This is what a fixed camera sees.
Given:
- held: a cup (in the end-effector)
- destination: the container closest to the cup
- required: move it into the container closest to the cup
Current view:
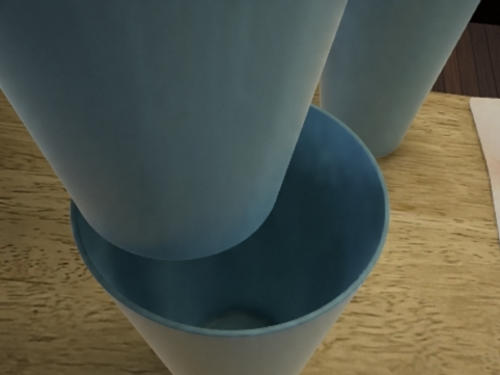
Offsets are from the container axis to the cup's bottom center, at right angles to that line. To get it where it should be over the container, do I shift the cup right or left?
right
